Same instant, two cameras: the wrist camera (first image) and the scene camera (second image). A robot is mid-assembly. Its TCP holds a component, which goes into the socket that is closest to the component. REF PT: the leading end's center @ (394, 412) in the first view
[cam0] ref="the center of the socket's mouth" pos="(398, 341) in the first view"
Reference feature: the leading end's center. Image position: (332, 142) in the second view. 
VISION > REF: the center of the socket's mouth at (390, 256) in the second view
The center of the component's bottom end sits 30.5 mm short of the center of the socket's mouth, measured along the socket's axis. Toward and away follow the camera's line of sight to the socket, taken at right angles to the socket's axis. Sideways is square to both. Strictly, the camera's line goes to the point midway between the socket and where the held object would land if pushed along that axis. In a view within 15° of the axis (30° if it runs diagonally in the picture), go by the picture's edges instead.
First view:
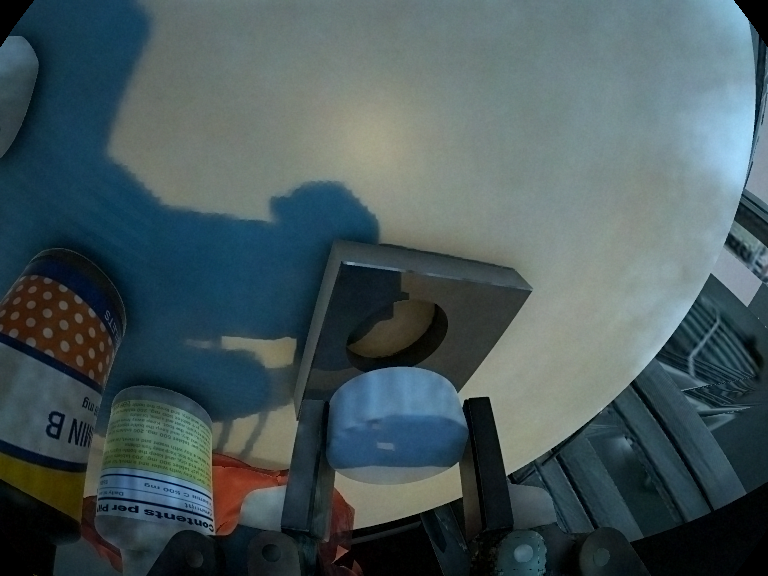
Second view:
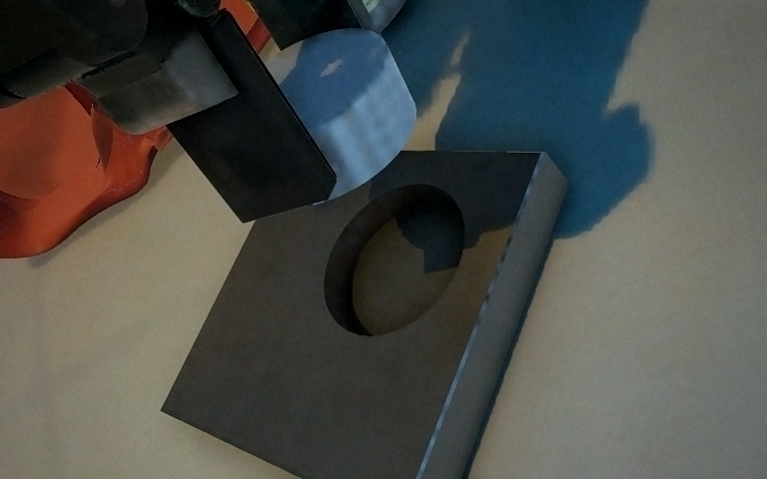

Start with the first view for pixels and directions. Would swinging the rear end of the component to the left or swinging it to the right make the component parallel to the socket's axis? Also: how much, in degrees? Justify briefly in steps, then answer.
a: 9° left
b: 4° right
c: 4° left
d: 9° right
Leading end at (394, 412)
10 mm back along its center line: (397, 440)
If it were straight, that would be at (404, 441)
The difference has a component of 5.8 px to the left
At about 3.54 px/mm, that's 5.8 / 3.54 = 1.6 mm
Its rear end leans asin(1.6 / 10) = 9° that way, so its leading end points to the right
=> d

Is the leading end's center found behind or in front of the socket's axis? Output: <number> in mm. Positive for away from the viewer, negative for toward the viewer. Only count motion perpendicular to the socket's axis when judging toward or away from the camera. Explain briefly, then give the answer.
The first view: leading end at (394, 412), socket at (398, 341)
The second view: leading end at (332, 142), socket at (390, 256)
Let g be the gap along the axis, d the offset away from the first view's camera, and s the offset to the right in the first view
s ≈ -10.4 mm
In the first view it looks 19.5 mm out along the axis: 0.79 g + 0.62 d + 0.03 s = 19.5
In the second view it looks -11.4 mm across the axis (down is positive): 0.83 d + 0.56 s = -11.4
Solving: g = 30.4 mm, d = -6.7 mm
=> -6.7

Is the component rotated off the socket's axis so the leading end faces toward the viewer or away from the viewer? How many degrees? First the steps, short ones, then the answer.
Leading end at (394, 412)
10 mm back along its center line: (397, 440)
If it were straight, that would be at (404, 441)
The difference has a component of 2.6 px toward the viewer
At about 1.24 px/mm, that's 2.6 / 1.24 = 2.1 mm
Its rear end leans asin(2.1 / 10) = 12° that way, so its leading end points away from the viewer
=> Away, 12°

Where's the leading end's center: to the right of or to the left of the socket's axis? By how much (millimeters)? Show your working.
Leading end at (394, 412), socket at (398, 341)
Gap along the axis ≈ 30.5 mm
Pushed straight in, it lands at (368, 340)
Its miss has a component of 28.2 px to the left
Scale that way ≈ 2.72 px/mm
Offset = 28.2 / 2.72 = 10.4 mm
=> Left, 10.4 mm
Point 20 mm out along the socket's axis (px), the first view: (417, 383)
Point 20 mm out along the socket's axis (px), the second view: (339, 215)
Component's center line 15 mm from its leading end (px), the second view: (299, 87)
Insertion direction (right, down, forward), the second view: [0.57, 0.47, 0.67]
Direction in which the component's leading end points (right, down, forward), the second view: [0.40, 0.67, 0.63]
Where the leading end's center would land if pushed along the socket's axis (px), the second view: (409, 211)

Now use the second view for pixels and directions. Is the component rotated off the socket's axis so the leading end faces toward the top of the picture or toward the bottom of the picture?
Down
